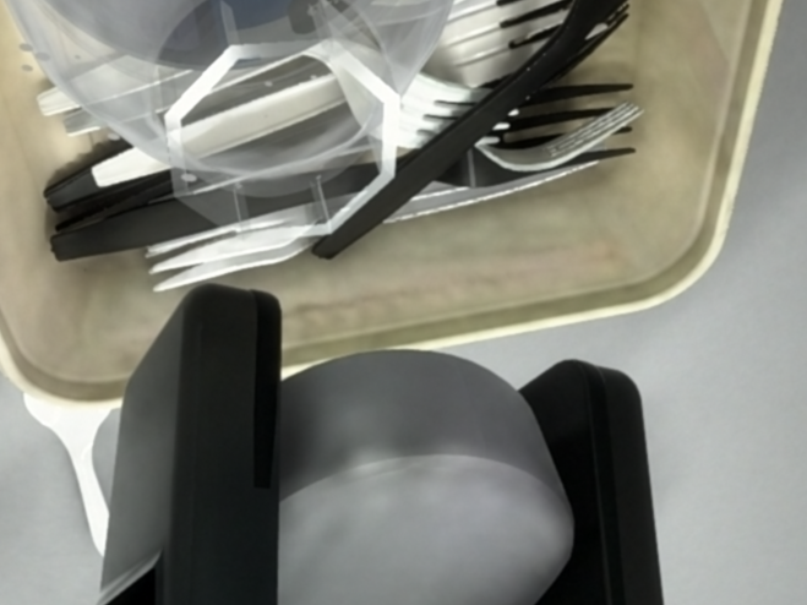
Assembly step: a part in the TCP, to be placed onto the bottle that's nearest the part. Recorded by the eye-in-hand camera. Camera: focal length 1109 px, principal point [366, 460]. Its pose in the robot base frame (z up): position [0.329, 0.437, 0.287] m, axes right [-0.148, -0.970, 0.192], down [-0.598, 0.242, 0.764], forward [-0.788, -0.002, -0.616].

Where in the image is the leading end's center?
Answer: [371, 471]

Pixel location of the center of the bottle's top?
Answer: [284, 148]

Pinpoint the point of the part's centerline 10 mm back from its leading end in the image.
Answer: [393, 562]

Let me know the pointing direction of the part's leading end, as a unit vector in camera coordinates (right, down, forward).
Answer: [-0.18, -0.73, 0.66]

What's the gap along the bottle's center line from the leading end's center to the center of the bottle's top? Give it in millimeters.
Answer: 34 mm

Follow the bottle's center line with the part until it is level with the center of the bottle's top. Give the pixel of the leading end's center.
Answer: [308, 224]

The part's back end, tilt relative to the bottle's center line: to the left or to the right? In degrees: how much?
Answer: 0 degrees

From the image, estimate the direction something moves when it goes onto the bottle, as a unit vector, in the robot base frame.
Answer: [0.00, 0.00, -1.00]

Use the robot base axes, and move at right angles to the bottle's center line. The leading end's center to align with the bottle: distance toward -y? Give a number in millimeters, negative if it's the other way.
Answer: -1

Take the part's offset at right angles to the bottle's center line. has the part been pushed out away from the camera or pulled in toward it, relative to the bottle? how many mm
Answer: pushed out away from the camera, 10 mm

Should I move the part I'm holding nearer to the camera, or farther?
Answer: I should move it nearer.

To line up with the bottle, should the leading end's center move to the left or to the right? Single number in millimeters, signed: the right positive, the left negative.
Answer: -1

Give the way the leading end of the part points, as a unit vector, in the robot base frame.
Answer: [-0.06, 0.00, -1.00]

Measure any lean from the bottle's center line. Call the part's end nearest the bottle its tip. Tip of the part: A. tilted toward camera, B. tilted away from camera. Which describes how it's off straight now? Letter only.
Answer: B

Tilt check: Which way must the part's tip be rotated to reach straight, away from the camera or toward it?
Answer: The tip must be rotated 3° toward the camera.

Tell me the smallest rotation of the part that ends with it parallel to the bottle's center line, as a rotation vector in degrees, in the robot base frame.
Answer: [0, -3, 0]

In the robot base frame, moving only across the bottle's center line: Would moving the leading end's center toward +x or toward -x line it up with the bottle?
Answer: +x
